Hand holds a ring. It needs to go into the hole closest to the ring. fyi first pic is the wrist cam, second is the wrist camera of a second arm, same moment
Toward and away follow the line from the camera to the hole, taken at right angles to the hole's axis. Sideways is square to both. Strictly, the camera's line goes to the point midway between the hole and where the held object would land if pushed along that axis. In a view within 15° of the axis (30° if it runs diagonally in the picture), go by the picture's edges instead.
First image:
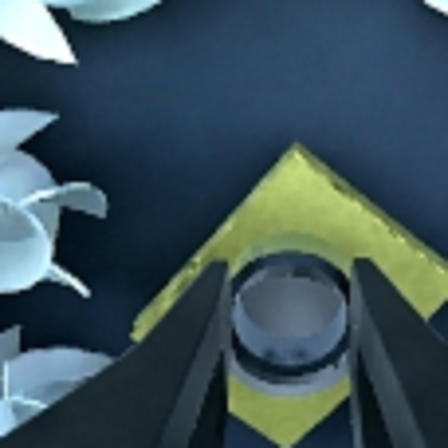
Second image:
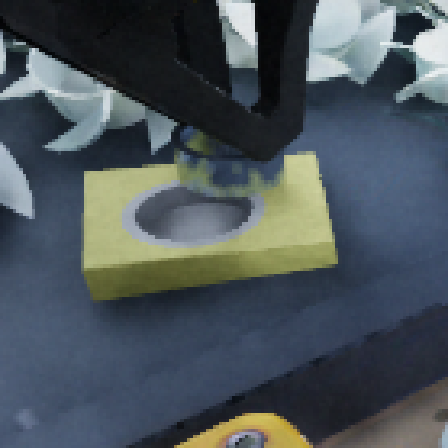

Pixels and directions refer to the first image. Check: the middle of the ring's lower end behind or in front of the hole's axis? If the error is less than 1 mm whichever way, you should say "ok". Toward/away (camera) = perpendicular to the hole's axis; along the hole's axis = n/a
in front
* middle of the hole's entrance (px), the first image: [288, 333]
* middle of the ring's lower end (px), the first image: [291, 292]
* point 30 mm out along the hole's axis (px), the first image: [277, 418]
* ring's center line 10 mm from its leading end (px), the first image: [290, 313]
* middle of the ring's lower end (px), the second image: [233, 172]
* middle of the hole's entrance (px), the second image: [195, 211]
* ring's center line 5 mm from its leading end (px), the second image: [230, 156]
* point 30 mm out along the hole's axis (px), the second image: [165, 111]
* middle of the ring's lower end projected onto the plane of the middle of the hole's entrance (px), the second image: [237, 191]
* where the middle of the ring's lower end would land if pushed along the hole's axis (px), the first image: [293, 279]
